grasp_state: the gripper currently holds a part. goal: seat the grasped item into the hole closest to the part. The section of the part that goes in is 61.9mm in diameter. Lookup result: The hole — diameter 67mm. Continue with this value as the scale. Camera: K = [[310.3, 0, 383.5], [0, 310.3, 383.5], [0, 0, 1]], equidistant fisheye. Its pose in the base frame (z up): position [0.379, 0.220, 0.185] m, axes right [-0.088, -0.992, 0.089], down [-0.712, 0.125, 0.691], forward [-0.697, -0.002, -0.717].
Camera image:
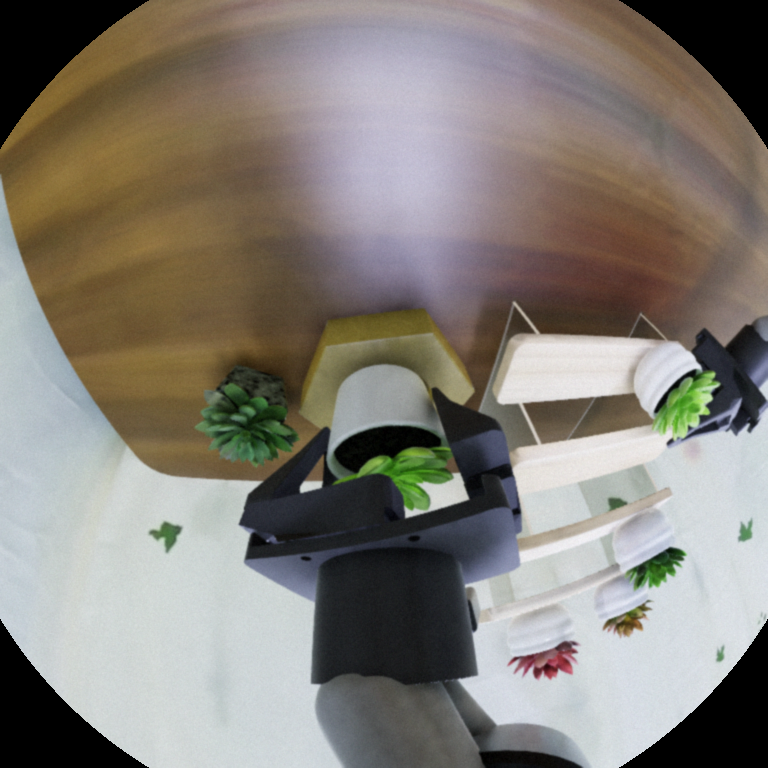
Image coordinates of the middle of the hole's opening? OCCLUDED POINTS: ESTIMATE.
(387, 403)
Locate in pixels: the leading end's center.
(381, 396)
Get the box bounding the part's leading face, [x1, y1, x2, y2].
[337, 362, 424, 424]
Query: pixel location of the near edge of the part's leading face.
(377, 363)
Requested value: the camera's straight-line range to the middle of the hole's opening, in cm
22.9 cm
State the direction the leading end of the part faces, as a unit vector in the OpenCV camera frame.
[-0.09, -0.69, 0.72]
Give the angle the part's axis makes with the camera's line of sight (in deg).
46.1
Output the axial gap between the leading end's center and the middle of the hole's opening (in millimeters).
10.7
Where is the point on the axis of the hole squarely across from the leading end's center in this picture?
(388, 414)
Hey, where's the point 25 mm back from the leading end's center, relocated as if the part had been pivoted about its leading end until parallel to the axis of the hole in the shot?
(385, 426)
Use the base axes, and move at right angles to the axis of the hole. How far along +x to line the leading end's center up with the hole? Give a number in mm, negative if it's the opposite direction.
-19.2
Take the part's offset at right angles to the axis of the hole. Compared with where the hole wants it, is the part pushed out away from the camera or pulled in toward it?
Pulled in
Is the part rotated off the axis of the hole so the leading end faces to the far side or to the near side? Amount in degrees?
0.4 degrees to the far side
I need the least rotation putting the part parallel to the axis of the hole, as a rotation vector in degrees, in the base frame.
[0, 0, 0]
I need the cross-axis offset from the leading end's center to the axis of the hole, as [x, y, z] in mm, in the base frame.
[-19.2, -3.2, 0.0]
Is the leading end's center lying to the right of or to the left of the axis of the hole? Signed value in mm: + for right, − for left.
-3.3
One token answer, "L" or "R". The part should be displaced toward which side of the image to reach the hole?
R
